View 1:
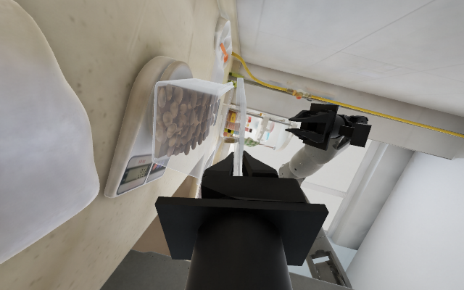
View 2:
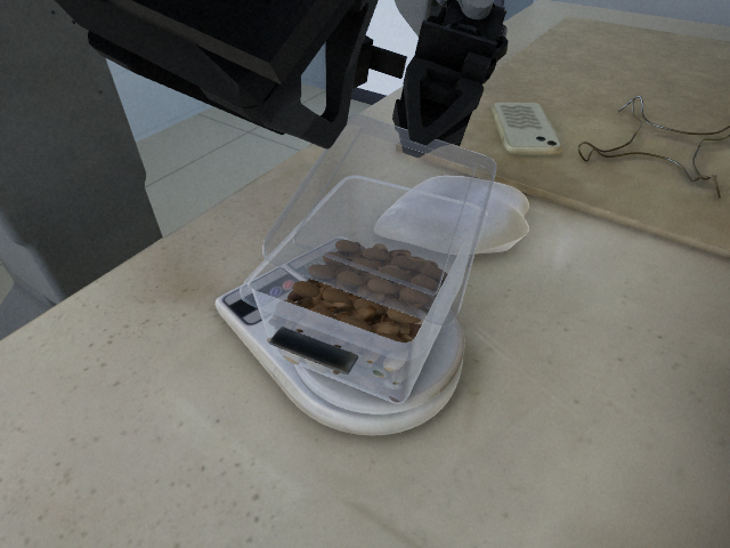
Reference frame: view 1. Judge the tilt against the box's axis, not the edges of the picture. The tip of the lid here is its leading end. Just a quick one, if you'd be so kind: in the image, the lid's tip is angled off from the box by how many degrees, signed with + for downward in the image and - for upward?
+13°
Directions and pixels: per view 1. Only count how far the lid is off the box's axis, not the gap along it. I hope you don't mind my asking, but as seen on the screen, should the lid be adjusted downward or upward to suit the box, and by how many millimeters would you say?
Downward, 1.8 mm
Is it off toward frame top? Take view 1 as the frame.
Yes
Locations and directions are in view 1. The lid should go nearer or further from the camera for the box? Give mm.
Further, 15.3 mm.
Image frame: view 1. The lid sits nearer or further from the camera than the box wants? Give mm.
Nearer, 15.3 mm.
